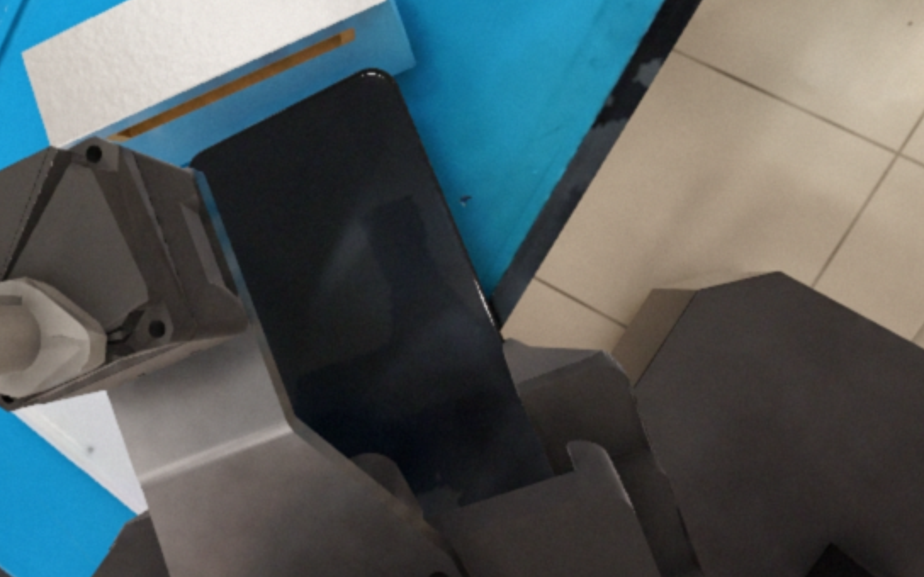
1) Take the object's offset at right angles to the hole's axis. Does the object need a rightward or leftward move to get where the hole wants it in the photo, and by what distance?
Leftward, 13.0 mm
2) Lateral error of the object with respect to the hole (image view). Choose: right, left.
Right
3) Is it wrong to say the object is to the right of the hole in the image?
No
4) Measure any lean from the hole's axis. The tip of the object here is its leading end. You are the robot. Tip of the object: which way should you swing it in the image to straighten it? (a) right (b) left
a
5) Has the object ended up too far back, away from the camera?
Yes
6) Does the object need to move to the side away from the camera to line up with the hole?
No
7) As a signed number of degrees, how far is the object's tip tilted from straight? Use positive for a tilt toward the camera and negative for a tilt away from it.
+6°
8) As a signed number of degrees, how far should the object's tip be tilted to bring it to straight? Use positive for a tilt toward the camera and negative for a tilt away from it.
-6°
